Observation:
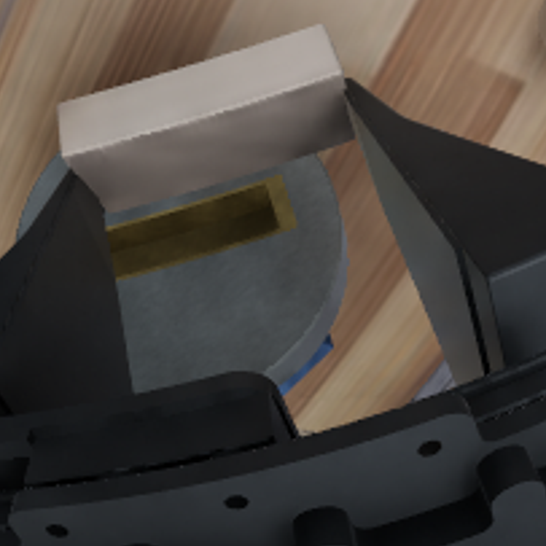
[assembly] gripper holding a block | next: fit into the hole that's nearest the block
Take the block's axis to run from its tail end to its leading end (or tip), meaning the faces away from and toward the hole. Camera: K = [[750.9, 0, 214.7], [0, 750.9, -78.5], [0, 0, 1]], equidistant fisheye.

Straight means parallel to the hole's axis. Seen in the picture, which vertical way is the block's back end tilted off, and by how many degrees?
Up, 3°
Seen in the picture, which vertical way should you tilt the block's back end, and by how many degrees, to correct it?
Down, 3°
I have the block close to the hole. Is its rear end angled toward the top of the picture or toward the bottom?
Top
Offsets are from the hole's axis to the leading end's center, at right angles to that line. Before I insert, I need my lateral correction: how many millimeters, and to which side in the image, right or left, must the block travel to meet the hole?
24.0 mm, left
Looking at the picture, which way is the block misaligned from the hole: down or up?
Up
